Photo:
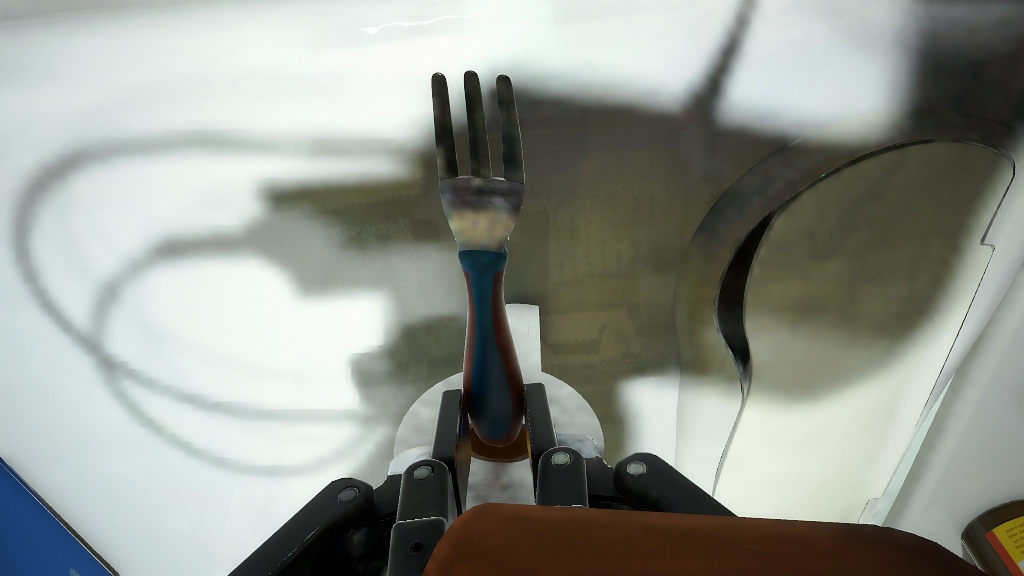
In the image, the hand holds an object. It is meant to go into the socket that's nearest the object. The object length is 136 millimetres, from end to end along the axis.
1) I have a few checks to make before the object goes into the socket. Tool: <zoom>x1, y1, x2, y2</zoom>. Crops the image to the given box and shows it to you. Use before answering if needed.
<zoom>350, 270, 590, 510</zoom>
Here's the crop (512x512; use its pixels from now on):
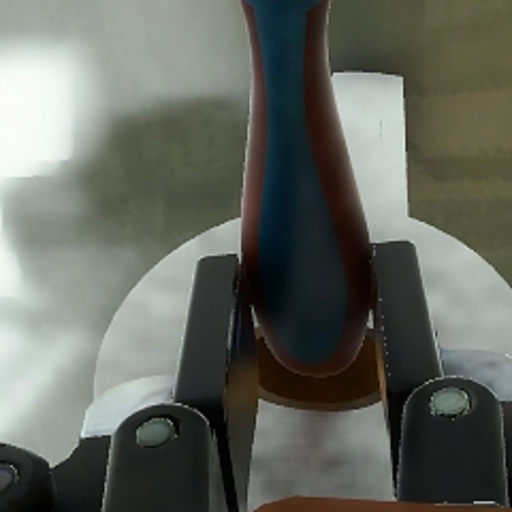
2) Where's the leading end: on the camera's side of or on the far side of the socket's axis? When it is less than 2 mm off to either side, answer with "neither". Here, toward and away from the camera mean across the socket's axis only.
Camera's side
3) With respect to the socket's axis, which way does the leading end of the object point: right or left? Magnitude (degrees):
0°
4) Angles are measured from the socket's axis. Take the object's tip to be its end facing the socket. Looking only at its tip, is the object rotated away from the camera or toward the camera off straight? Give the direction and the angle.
Away from the camera, 4°
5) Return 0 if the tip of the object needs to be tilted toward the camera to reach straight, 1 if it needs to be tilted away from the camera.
0
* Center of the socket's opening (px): (317, 363)
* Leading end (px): (315, 368)
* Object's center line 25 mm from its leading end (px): (308, 275)
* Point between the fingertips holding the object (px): (312, 302)
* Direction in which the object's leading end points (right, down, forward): [0.02, 0.73, 0.69]
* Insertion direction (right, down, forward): [0.02, 0.78, 0.63]
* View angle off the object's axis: 33°
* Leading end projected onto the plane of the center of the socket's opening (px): (315, 379)
